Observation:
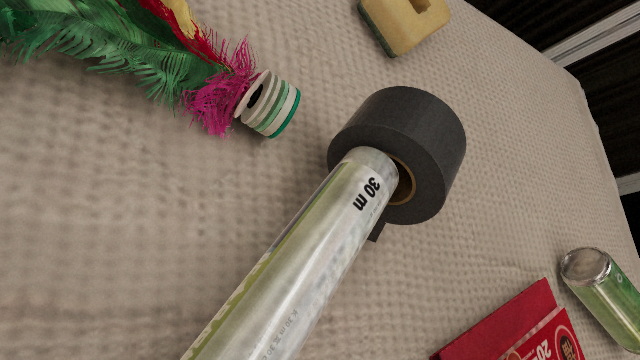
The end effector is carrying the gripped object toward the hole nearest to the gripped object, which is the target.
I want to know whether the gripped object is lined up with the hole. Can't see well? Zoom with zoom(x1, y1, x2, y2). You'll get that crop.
zoom(180, 80, 460, 360)
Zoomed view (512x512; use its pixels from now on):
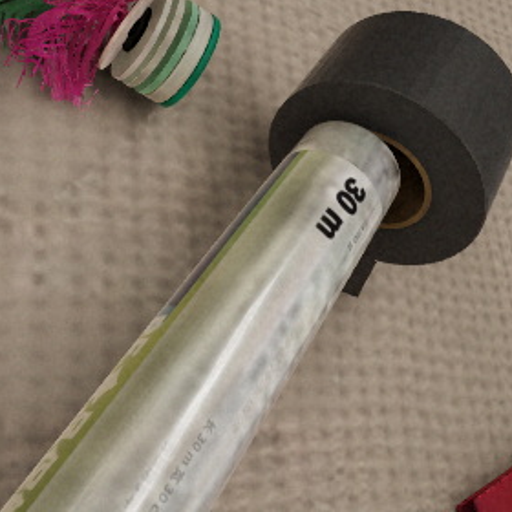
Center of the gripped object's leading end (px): (350, 164)
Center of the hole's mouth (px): (370, 180)
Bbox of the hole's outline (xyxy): [318, 134, 425, 224]
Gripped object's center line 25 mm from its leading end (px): (318, 209)
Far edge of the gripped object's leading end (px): (331, 195)
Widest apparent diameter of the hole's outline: 114 px
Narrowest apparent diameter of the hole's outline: 79 px
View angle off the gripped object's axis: 45°
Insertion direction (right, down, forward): [0.47, -0.61, 0.63]
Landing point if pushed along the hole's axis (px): (352, 161)

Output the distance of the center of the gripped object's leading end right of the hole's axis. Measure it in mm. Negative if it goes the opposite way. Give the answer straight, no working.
-8.7

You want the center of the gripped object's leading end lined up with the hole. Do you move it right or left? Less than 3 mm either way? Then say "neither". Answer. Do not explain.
Right

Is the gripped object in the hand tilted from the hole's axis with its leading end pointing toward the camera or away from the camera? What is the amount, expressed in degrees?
Away, 1°

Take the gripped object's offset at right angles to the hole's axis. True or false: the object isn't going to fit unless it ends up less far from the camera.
False

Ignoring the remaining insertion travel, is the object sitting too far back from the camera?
No.

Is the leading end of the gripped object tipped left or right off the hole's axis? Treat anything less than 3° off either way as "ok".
ok
